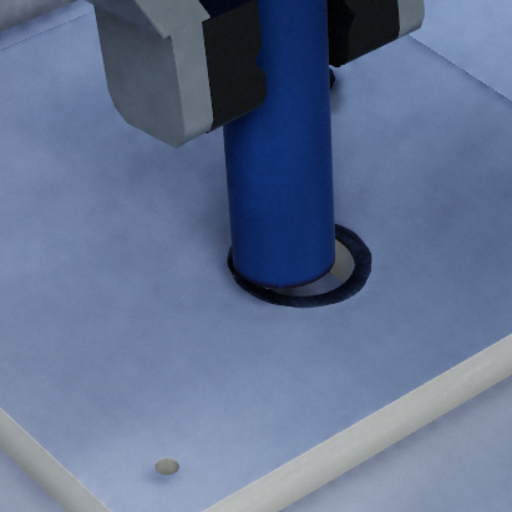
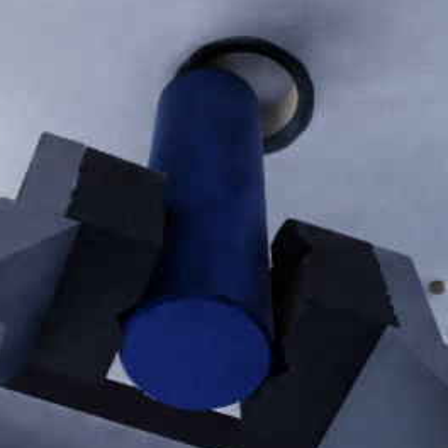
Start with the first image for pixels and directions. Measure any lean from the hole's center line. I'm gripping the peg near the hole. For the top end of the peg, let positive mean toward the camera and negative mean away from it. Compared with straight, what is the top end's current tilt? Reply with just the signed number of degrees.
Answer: -3.1
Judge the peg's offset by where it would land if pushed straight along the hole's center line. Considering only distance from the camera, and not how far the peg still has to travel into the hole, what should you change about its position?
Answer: Move it farther from the camera
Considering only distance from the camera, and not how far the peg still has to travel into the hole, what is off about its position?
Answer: It is too close to the camera
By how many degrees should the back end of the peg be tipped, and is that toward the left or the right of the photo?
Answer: 3.9°, toward the right.
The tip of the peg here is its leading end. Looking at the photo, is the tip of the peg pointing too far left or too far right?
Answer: It's pointing too far right.
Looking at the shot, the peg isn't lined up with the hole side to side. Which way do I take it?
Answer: Right
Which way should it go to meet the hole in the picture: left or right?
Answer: Right
